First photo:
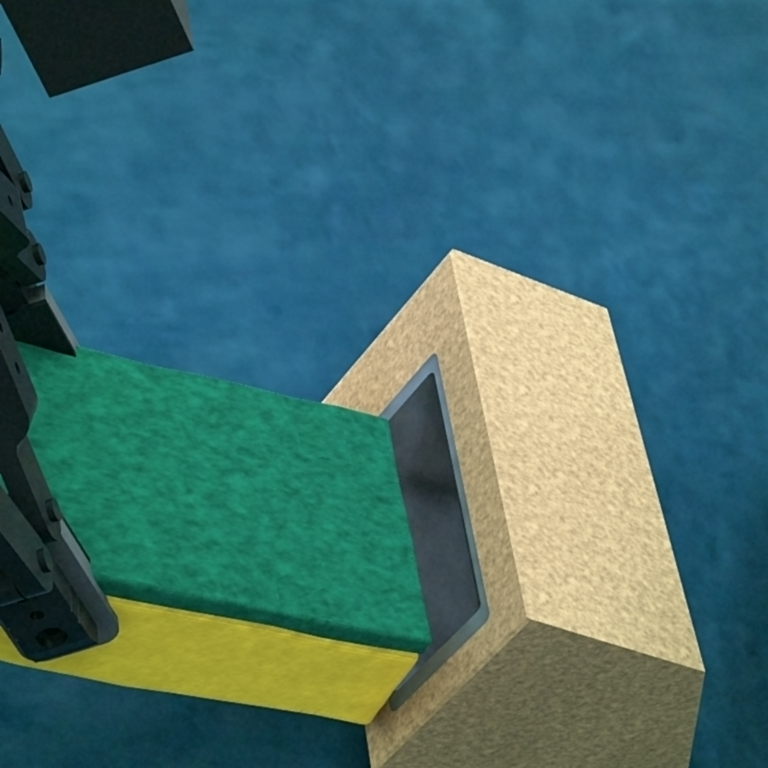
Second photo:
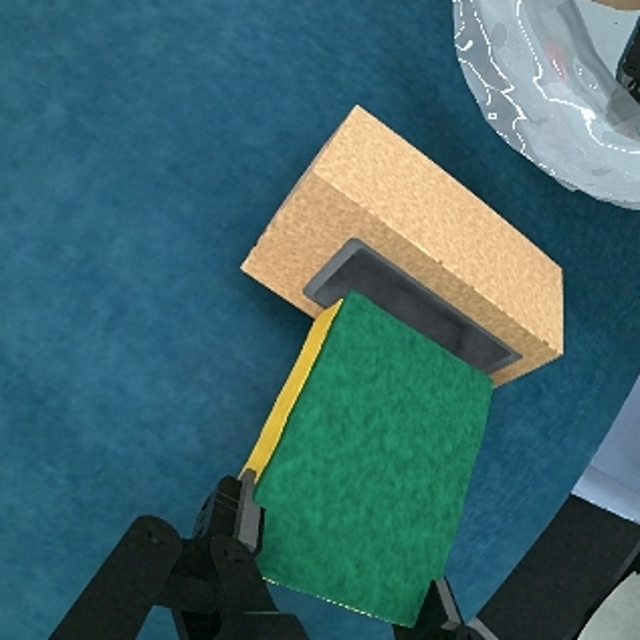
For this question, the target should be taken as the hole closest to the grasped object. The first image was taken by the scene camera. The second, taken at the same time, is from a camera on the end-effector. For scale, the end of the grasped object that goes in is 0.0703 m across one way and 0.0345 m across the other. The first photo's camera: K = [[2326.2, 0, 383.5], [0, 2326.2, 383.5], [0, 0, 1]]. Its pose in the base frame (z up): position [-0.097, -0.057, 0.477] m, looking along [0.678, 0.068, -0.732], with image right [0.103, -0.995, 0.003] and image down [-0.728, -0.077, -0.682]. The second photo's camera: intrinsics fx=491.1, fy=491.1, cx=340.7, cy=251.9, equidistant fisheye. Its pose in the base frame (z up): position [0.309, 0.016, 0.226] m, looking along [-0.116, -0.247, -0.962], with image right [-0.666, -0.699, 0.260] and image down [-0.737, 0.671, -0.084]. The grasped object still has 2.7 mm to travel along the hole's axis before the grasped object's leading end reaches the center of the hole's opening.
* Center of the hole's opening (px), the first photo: [412, 529]
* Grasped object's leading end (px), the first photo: [382, 569]
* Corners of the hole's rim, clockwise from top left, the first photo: [434, 368], [481, 607], [390, 698], [353, 460]
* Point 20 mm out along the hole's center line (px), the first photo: [341, 507]
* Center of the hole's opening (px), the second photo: [411, 325]
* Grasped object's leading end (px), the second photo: [404, 348]
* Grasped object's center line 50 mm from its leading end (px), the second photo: [362, 463]
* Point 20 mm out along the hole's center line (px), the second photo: [399, 367]
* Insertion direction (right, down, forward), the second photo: [0.30, -0.65, 0.70]
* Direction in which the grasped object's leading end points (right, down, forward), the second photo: [0.35, -0.70, 0.62]
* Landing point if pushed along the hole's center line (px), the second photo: [406, 343]
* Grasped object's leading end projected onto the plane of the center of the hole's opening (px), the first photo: [391, 572]

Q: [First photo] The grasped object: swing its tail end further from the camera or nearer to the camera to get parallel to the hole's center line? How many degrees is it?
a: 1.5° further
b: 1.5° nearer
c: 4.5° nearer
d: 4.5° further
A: c

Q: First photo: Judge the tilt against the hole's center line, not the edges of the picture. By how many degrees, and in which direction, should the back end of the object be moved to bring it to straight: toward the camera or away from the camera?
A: 4.5°, toward the camera

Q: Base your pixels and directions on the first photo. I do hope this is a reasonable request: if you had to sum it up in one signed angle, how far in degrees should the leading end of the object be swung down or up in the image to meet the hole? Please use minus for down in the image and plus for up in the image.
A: -4.8°

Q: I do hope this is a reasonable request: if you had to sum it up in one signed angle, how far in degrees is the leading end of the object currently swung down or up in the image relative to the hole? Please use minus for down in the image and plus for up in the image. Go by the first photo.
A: +4.8°

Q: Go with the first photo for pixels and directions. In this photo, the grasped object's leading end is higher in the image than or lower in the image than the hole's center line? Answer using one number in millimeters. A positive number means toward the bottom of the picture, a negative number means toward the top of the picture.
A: 11

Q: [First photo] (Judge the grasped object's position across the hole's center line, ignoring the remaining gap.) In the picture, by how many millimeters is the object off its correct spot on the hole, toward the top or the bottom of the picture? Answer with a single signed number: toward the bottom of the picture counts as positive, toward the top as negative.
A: +11 mm

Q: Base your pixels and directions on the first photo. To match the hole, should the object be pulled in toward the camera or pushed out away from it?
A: Pulled in

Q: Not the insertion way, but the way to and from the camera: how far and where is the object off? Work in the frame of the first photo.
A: 3 mm too far from the camera

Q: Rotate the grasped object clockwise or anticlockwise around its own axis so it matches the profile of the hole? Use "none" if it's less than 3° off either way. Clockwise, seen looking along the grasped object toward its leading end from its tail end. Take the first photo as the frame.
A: none
